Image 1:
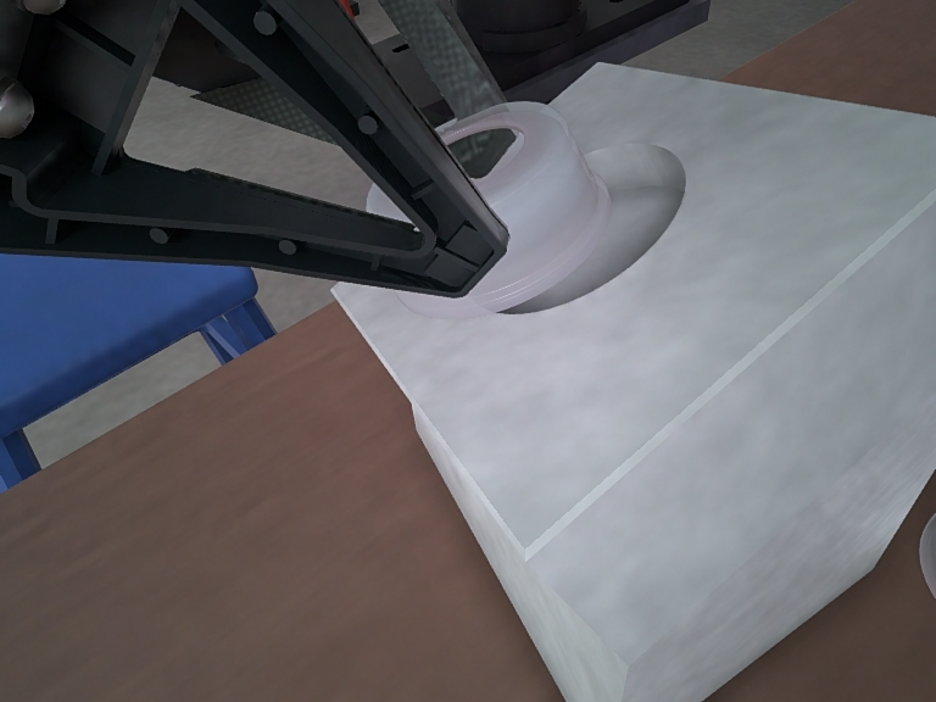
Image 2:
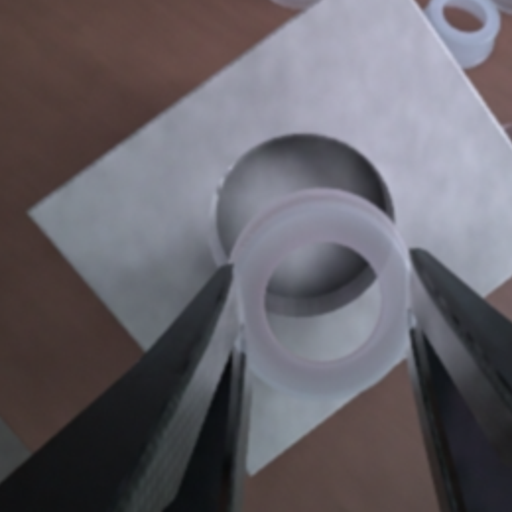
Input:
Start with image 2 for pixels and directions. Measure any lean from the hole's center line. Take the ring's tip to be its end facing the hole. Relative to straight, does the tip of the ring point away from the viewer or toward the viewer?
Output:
away
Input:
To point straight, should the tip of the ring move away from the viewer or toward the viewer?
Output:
toward
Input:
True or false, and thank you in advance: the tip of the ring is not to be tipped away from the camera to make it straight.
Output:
True
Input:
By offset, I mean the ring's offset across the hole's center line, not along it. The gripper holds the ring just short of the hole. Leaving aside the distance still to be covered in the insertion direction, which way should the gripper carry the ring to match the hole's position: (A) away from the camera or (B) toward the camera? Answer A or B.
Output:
B
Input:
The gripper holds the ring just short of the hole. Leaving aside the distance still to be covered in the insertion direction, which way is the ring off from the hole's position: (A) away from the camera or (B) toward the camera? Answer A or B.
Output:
A
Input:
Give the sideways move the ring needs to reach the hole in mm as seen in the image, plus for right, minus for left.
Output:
-2.7 mm
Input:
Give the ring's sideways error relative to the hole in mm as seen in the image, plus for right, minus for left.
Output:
+2.7 mm
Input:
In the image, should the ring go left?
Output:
Yes
